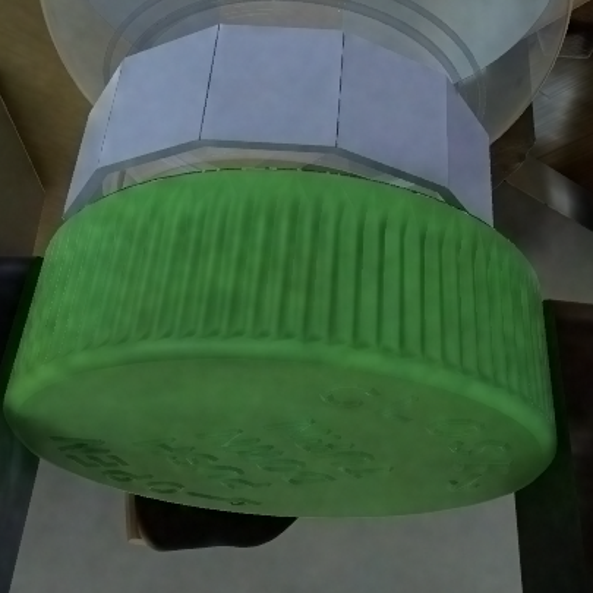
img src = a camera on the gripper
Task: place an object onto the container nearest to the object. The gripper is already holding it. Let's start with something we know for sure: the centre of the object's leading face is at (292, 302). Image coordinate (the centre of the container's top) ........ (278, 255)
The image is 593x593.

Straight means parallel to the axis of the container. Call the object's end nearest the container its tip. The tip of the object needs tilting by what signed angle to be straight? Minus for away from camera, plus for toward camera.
+2°
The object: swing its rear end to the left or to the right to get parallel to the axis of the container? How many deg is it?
0 degrees
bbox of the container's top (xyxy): [63, 139, 493, 333]
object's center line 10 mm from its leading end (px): (286, 381)
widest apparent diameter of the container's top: 430 px
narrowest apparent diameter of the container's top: 189 px
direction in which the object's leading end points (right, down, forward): [0.05, -0.81, 0.58]
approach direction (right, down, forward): [0.06, -0.83, 0.55]
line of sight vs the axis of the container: 64 degrees
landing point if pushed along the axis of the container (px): (296, 259)
